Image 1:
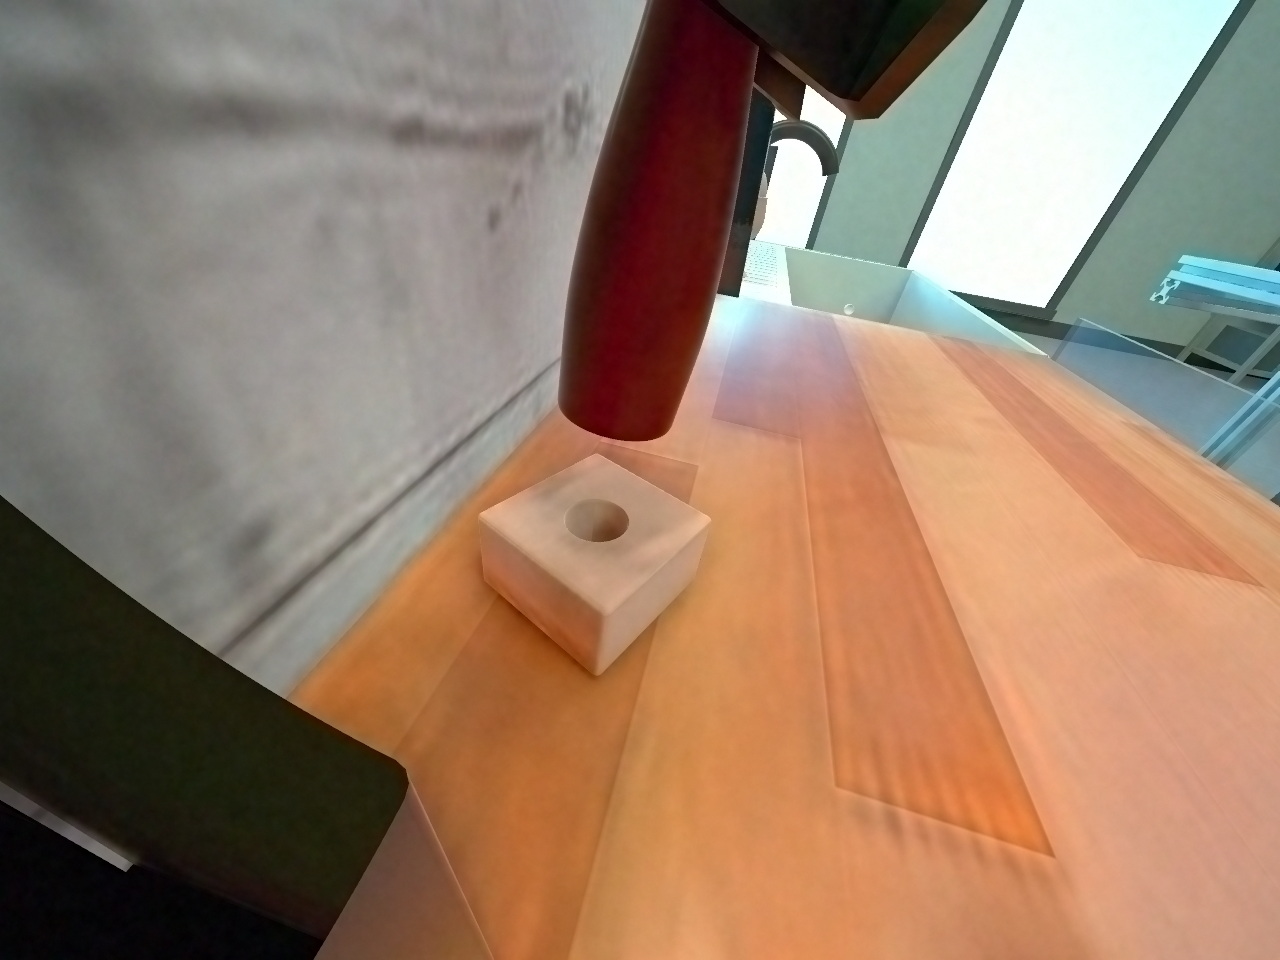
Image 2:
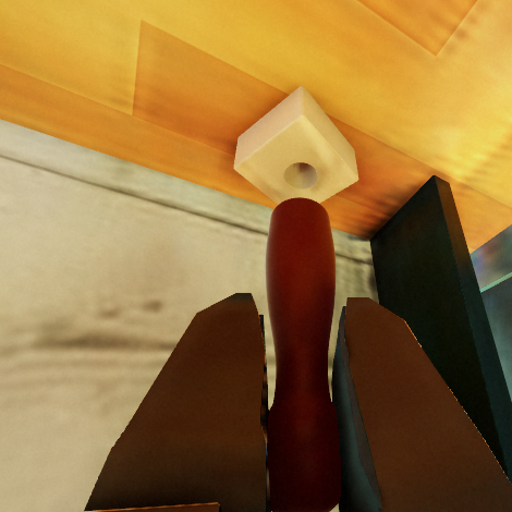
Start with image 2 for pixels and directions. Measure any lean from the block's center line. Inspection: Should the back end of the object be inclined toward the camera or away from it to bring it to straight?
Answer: The back end should be inclined 6° away from the camera.
